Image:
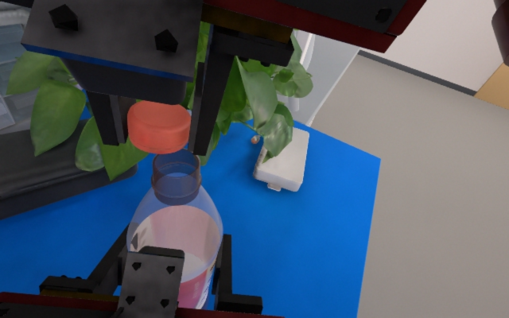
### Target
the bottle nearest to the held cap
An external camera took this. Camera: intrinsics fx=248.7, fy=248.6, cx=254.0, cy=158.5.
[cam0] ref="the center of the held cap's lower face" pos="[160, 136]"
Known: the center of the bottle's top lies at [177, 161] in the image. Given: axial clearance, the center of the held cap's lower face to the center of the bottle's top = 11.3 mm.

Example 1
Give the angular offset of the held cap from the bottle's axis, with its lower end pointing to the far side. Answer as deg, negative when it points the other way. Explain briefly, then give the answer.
If it were straight, the held cap would be seen about 51° from end-on
It's seen about 53° from end-on
Its top leans 53 - 51 = 2° to the far side, so its lower end points to the near side
Final answer: -2
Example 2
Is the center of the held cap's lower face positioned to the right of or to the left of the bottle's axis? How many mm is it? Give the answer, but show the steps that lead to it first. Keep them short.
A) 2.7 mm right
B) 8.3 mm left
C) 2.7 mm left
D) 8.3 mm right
Lower end at [160, 136], bottle at [177, 161]
Gap along the axis ≈ 11.3 mm
Pushed straight on, it lands at [160, 152]
Its miss has a component of 15.8 px left
Scale that way ≈ 1.91 px/mm
Offset = 15.8 / 1.91 = 8.3 mm
Final answer: B
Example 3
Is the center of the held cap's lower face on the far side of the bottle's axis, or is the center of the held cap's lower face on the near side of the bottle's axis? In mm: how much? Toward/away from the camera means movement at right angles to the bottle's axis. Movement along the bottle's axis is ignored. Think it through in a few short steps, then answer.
Lower end at [160, 136], bottle at [177, 161]
Gap along the axis ≈ 11.3 mm
Pushed straight on, it lands at [160, 152]
Its miss has a component of 9.9 px to the far side
Scale that way ≈ 1.23 px/mm
Offset = 9.9 / 1.23 = 8.0 mm
Final answer: far side, 8.0 mm
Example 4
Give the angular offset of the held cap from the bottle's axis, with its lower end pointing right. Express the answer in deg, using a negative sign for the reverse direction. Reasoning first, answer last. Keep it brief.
Lower end at [160, 136]
10 mm back along its center line: [160, 120]
If it were straight, that would be at [159, 121]
The difference has a component of 1.4 px right
At about 2.12 px/mm, that's 1.4 / 2.12 = 0.7 mm
Its top leans asin(0.7 / 10) = 4° that way, so its lower end points left
Final answer: -4
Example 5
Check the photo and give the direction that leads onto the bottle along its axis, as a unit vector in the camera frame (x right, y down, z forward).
[-0.20, 0.73, 0.66]
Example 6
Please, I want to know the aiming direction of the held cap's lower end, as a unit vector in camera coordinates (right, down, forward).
[-0.26, 0.75, 0.61]
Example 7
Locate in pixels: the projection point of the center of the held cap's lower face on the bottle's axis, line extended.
[177, 146]
